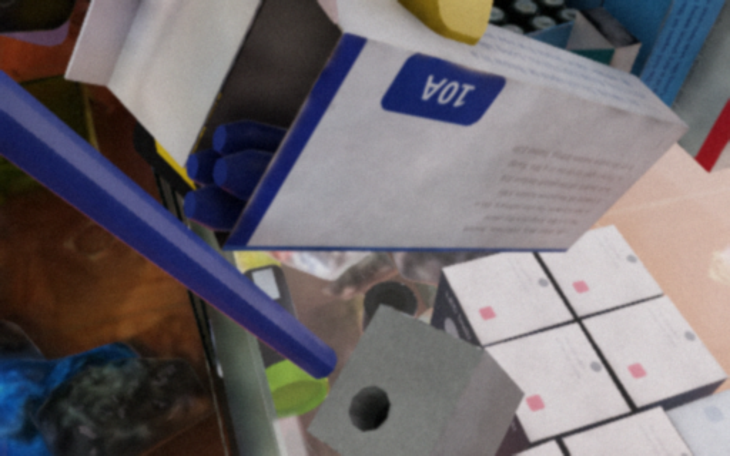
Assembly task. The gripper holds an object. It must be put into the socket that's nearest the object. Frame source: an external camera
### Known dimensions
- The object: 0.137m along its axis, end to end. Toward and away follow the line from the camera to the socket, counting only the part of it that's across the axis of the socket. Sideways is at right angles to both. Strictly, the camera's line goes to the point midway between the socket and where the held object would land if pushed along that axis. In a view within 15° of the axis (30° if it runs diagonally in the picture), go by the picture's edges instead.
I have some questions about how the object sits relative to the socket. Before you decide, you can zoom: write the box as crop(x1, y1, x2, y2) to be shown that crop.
crop(260, 276, 440, 456)
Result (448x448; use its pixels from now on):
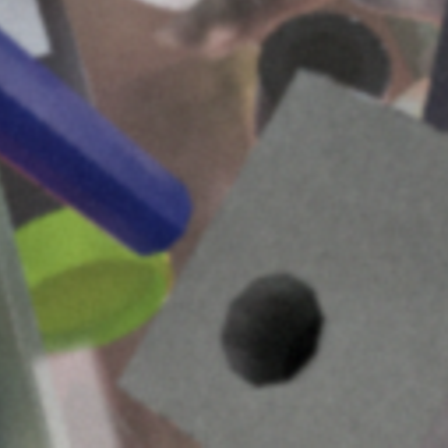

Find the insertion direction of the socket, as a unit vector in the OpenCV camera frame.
[0.44, 0.49, 0.75]

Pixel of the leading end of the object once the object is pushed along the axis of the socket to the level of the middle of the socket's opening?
[236, 271]

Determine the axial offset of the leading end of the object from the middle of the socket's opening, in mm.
17

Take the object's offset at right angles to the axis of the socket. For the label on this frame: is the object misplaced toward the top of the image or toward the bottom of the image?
Top

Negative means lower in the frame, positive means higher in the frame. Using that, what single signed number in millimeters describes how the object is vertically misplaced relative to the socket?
+3 mm

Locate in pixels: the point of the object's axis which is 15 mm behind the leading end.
[64, 145]

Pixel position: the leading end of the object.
[156, 217]

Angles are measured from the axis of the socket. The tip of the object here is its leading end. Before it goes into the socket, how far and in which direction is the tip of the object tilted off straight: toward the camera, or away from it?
6° toward the camera

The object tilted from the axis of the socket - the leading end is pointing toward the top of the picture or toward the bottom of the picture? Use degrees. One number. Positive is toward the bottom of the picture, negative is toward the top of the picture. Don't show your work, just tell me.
3

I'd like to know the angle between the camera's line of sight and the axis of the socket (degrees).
31

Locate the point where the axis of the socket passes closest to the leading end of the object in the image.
[191, 277]

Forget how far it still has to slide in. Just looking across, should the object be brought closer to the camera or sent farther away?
closer
